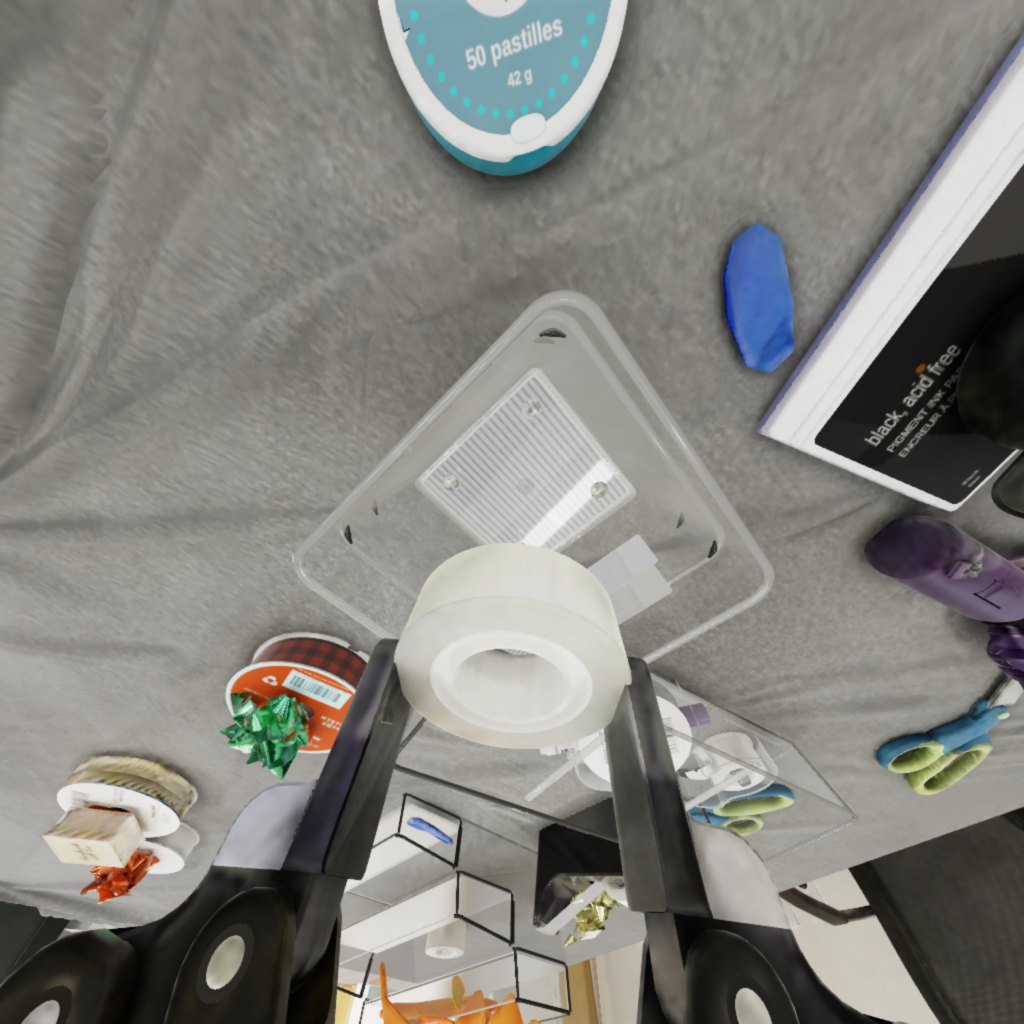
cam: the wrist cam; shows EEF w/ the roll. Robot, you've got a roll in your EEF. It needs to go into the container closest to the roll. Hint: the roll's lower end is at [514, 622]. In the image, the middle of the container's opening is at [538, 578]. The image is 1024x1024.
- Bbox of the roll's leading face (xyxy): [419, 542, 613, 682]
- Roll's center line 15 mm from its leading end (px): [510, 672]
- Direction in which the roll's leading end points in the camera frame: [0.07, -0.48, 0.87]
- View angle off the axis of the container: 37°
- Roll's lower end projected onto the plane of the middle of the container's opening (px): [514, 609]
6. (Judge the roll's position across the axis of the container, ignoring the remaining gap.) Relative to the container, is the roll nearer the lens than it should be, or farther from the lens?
Farther
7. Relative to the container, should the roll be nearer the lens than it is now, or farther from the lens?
Nearer
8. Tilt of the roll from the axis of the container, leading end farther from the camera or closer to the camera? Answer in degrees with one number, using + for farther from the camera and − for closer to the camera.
-4
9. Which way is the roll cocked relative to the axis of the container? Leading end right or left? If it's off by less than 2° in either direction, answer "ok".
Right
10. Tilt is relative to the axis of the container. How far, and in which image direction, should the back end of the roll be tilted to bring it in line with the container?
5° to the right
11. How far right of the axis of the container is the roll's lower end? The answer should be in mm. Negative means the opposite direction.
-8
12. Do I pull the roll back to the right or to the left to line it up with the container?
right
